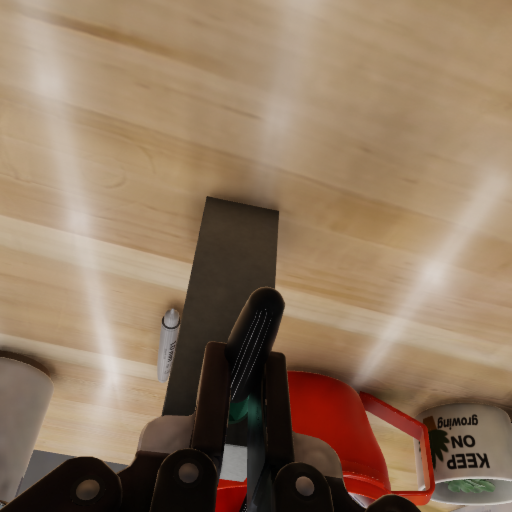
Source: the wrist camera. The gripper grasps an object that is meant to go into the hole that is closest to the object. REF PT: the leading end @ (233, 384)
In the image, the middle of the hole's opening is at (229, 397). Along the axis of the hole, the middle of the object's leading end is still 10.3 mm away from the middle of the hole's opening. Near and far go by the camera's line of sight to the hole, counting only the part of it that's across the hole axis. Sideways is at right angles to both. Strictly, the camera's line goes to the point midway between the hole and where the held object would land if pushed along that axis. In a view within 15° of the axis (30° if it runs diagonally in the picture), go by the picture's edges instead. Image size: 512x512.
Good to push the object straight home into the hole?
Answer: Yes. It's lined up and straight, so push it straight in.
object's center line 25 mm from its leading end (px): (249, 347)
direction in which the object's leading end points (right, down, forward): [-0.21, 0.62, 0.75]
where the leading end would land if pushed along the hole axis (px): (228, 397)
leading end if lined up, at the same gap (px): (235, 385)
